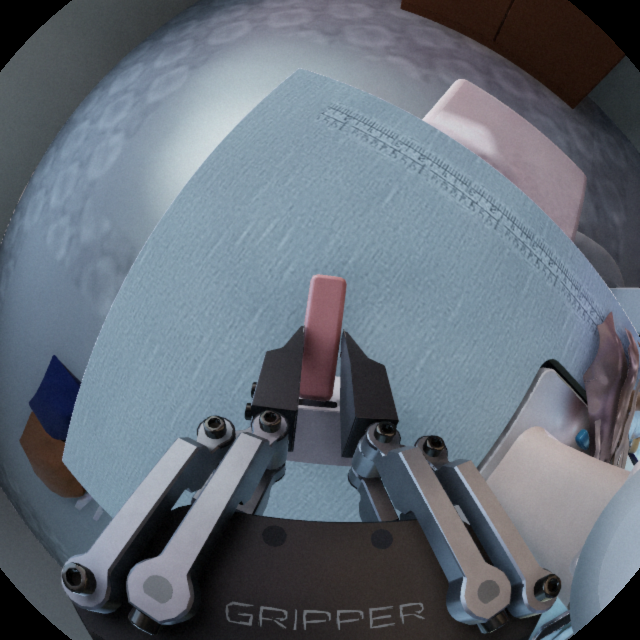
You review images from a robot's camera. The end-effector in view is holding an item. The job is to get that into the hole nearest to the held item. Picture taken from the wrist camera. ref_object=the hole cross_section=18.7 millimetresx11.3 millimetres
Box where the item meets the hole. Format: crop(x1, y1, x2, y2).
crop(240, 240, 410, 410)
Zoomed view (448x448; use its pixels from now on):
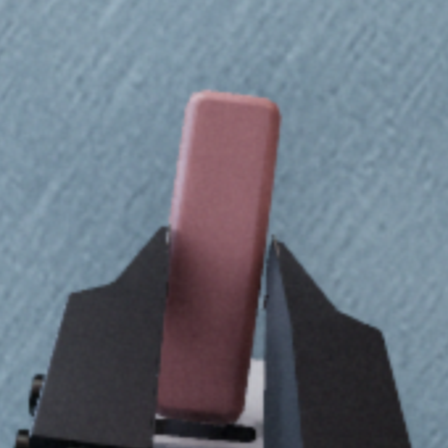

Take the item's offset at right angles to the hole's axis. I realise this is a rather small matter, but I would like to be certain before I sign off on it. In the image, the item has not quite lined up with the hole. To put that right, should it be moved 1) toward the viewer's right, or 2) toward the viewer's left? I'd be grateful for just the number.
1

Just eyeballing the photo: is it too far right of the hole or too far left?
It's too far left.

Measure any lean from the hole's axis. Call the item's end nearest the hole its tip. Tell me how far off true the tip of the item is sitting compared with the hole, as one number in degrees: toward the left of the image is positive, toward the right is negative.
3°

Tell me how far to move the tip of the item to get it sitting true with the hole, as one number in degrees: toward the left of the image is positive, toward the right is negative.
-3°

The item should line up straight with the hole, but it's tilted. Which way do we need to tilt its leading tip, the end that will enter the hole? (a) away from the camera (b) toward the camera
a

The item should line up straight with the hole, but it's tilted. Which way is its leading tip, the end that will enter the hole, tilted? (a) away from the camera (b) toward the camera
b

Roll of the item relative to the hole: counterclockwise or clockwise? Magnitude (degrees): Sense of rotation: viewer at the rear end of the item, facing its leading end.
2° counterclockwise
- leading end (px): [192, 419]
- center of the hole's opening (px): [202, 430]
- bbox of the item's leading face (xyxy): [145, 409, 237, 429]
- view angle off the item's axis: 82°
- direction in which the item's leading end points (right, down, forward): [-0.13, 0.98, -0.14]
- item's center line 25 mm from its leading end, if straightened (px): [203, 276]
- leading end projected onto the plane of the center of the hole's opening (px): [192, 428]
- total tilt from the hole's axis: 7°
